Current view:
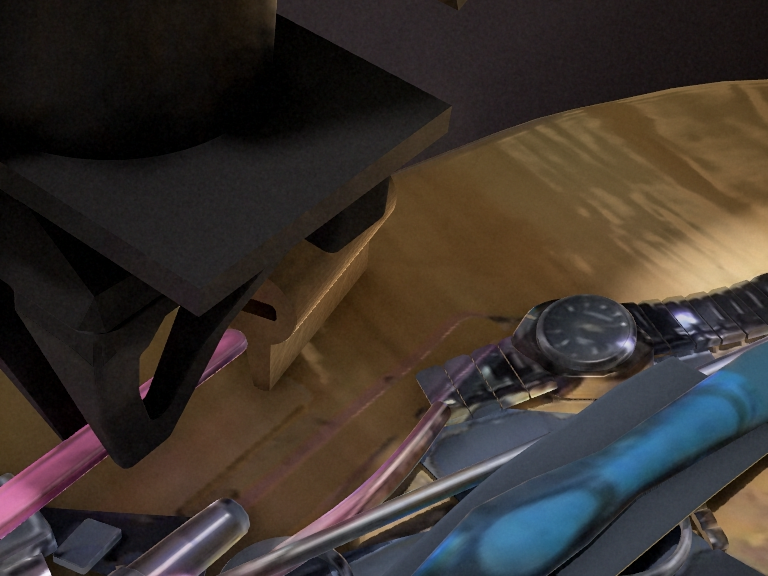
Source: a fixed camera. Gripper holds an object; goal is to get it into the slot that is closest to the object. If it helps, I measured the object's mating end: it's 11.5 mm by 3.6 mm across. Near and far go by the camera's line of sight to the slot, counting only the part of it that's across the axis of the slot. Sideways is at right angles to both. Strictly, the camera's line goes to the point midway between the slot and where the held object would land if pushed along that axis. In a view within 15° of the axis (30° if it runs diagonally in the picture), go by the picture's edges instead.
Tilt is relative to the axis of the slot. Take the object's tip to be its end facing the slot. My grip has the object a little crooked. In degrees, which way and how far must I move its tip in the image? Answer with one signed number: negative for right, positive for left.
11°
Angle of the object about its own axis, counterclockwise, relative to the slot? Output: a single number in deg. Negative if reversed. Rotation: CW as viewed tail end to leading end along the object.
+13
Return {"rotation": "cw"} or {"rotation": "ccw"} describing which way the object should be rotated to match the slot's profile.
{"rotation": "cw"}
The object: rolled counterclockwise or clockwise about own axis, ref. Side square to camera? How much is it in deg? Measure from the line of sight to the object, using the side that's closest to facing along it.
clockwise, 35 deg
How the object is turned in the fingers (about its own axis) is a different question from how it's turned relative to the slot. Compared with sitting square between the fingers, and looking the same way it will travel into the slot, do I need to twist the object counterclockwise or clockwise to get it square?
clockwise
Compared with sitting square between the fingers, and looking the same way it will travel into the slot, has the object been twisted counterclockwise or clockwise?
counterclockwise
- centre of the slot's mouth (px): (253, 306)
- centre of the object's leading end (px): (239, 333)
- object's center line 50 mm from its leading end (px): (84, 445)
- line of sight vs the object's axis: 55 deg
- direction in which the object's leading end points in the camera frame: [0.60, -0.46, 0.65]
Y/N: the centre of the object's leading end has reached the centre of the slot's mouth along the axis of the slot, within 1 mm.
no
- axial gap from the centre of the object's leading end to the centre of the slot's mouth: 10 mm
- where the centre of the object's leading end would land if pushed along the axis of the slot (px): (259, 309)
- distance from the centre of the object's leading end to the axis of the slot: 2 mm
